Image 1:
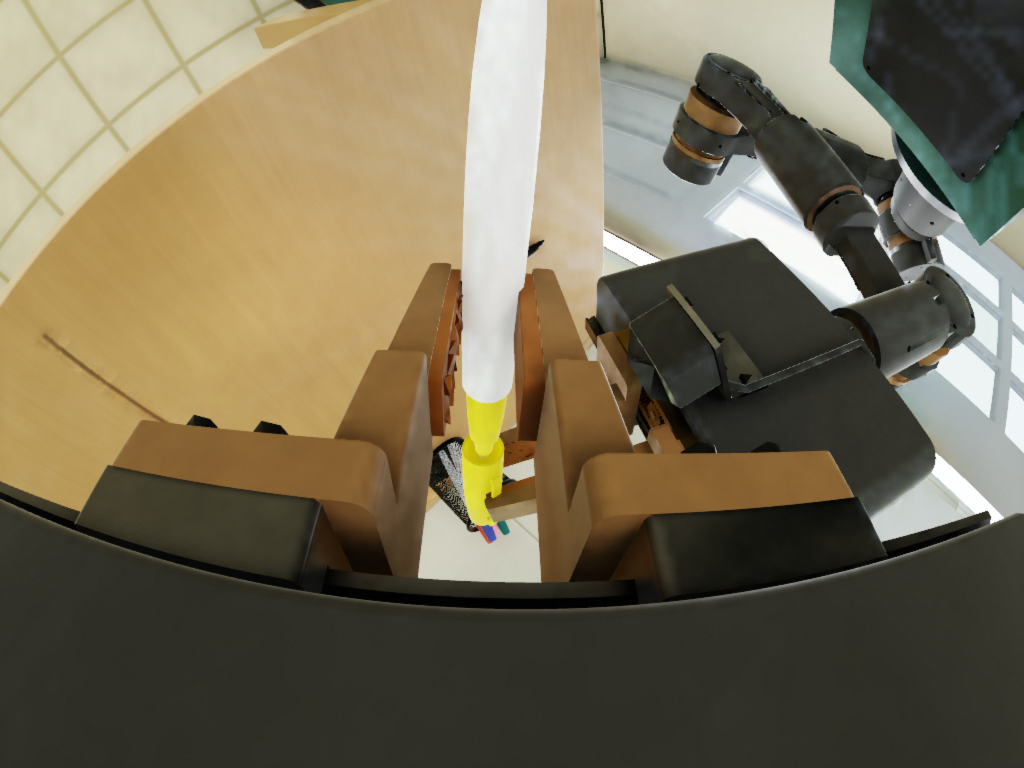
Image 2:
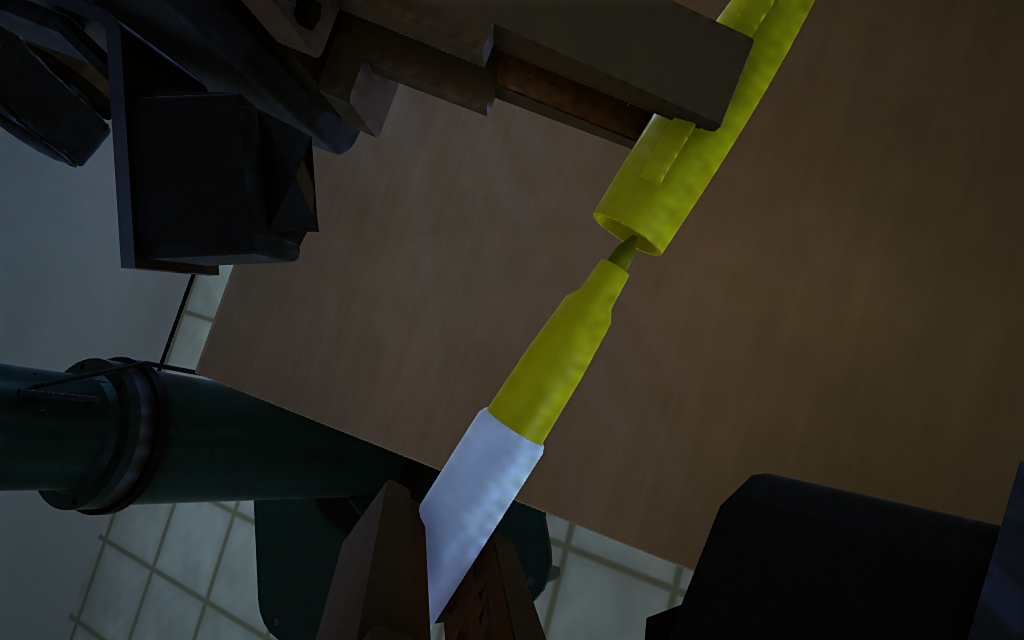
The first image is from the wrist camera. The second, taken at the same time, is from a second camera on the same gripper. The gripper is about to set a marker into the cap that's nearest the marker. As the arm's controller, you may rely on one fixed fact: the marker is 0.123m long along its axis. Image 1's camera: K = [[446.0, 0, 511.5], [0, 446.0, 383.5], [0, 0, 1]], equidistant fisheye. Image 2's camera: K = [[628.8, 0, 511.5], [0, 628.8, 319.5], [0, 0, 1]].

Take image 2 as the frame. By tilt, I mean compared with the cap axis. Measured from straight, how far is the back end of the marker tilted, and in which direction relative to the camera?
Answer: 2°, toward the camera
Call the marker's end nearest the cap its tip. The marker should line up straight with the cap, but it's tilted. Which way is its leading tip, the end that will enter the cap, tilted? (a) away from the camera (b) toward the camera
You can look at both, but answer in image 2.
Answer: a
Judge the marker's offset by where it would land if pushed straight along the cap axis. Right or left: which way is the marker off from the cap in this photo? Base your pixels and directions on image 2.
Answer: It's off to the right.
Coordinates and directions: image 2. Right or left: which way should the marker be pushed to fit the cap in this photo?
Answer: It should be pushed to the left.
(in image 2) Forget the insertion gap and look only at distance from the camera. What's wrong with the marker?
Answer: Too close to the camera.
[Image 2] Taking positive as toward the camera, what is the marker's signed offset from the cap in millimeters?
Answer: +3 mm
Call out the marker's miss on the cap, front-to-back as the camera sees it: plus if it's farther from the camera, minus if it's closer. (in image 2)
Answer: -3 mm
